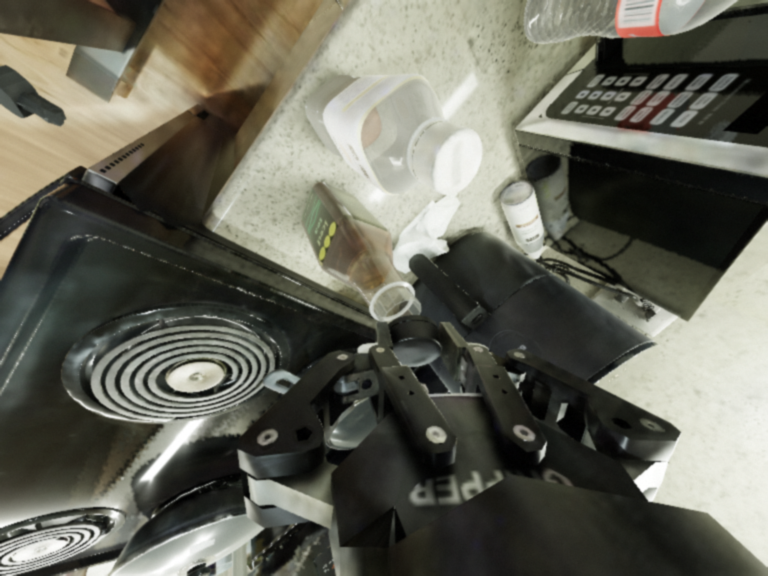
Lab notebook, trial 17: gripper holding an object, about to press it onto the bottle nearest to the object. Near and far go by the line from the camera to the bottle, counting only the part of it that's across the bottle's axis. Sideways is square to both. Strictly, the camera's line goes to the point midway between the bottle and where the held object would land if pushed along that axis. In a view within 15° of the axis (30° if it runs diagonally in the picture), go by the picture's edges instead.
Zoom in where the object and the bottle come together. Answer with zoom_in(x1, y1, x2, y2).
zoom_in(360, 270, 460, 370)
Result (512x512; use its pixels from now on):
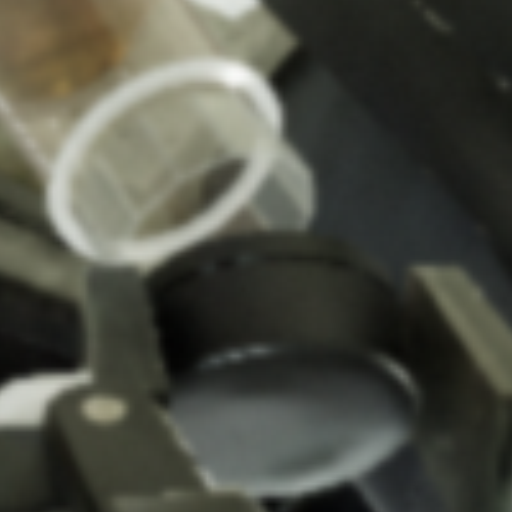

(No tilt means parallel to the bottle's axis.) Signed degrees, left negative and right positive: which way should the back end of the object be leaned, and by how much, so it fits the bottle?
+21°

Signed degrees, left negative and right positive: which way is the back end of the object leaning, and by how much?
-21°

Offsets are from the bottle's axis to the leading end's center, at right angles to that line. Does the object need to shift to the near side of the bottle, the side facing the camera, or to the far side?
near

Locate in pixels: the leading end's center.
(258, 314)

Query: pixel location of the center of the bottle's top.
(217, 237)

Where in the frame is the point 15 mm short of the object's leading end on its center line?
(272, 409)

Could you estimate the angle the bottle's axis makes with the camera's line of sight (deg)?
54°

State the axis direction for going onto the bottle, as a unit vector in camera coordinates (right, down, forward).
[-0.41, -0.59, 0.69]

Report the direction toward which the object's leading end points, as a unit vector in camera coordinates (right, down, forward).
[-0.05, -0.70, 0.71]
